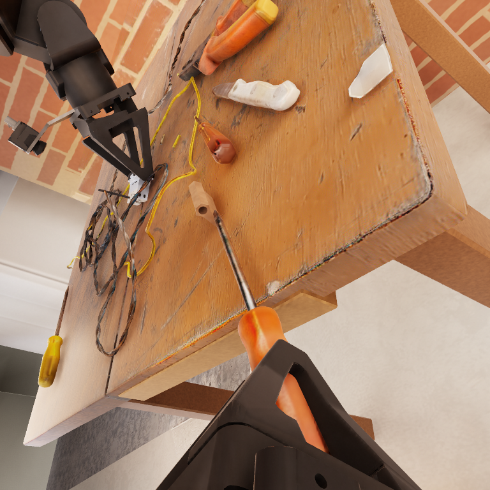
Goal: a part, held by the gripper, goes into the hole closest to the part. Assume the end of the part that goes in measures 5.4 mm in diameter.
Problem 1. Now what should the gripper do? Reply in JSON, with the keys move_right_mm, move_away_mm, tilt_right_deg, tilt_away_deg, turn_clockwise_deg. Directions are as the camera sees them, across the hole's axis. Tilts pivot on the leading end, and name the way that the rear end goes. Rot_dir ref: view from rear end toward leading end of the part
{"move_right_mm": -7.9, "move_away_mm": 3.4, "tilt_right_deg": 0, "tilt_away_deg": -1, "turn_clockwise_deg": 0}
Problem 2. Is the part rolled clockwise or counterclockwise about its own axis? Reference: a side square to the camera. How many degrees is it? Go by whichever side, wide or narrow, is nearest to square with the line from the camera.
Hard to tell from this view: somewhere between 5° clockwise and 32° counterclockwise. I'd look again from closer, or from another side.
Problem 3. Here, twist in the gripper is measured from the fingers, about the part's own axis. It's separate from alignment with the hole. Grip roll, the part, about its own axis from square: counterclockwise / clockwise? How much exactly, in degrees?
Unclear from this view: somewhere between 35° clockwise and 1° counterclockwise. A closer look or another angle would help.
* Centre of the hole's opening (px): (202, 210)
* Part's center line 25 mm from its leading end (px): (222, 229)
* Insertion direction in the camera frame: [-0.24, -0.56, 0.79]
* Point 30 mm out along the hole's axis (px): (210, 232)
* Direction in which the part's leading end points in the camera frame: [-0.25, -0.57, 0.78]
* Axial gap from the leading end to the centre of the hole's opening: 1.09 cm
